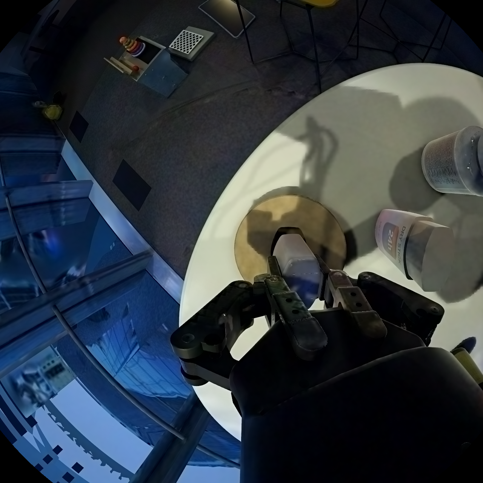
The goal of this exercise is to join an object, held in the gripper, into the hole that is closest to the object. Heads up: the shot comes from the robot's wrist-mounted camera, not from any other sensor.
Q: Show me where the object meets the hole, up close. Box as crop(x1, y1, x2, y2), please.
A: crop(250, 210, 360, 320)
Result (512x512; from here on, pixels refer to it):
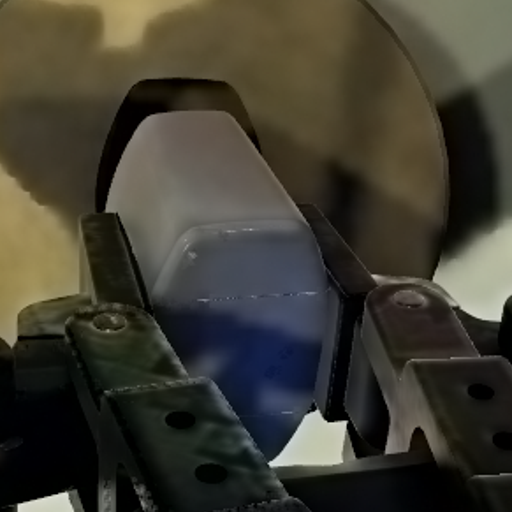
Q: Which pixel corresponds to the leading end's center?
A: (182, 225)
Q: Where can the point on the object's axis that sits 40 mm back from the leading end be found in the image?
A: (232, 355)
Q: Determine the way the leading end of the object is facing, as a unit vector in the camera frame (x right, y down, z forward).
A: [0.01, -0.41, 0.91]
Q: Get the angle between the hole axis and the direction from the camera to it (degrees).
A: 17°
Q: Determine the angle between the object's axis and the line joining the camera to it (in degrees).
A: 31°
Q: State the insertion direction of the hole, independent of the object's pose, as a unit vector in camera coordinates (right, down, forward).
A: [0.31, -0.23, 0.92]
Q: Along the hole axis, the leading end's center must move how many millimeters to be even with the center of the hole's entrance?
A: 10 mm
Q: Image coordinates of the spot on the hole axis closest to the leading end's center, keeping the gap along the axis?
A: (175, 219)
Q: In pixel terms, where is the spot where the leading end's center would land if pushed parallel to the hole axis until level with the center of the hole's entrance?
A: (187, 209)
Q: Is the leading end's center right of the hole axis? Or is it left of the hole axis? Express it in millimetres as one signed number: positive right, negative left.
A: 1
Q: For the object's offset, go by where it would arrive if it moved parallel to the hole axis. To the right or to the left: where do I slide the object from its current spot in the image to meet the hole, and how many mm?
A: To the left, 1 mm
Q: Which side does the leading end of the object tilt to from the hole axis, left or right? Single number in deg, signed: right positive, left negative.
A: -19
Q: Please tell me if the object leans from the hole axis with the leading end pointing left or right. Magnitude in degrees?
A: left, 19°
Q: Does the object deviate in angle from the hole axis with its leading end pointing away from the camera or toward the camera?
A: toward
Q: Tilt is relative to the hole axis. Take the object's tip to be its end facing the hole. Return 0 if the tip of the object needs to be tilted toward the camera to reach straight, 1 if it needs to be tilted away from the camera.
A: 1
